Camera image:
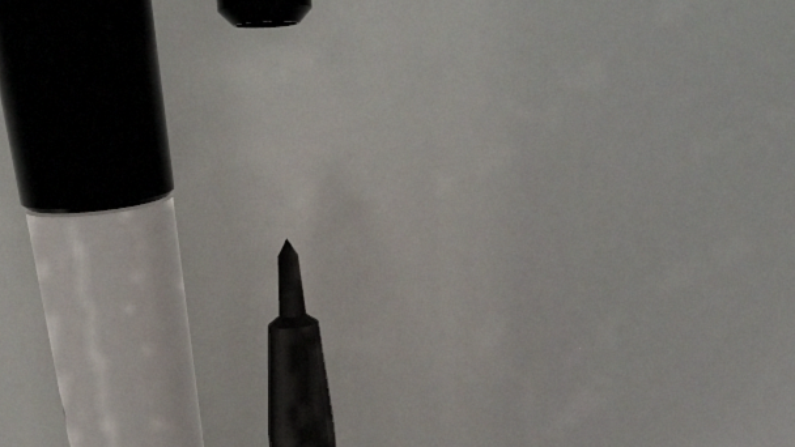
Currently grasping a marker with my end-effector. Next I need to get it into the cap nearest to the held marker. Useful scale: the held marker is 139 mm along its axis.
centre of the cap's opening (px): (265, 24)
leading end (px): (286, 238)
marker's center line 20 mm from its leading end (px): (299, 405)
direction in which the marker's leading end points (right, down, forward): [-0.07, -0.99, -0.09]
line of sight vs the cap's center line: 85 degrees
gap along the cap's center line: 23.5 mm
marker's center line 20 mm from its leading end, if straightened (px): (297, 393)
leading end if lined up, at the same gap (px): (281, 234)
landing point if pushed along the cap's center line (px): (271, 22)
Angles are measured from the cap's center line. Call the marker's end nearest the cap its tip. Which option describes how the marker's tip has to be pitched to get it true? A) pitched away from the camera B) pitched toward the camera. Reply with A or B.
B
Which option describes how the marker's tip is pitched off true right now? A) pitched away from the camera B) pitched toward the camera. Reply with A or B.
A
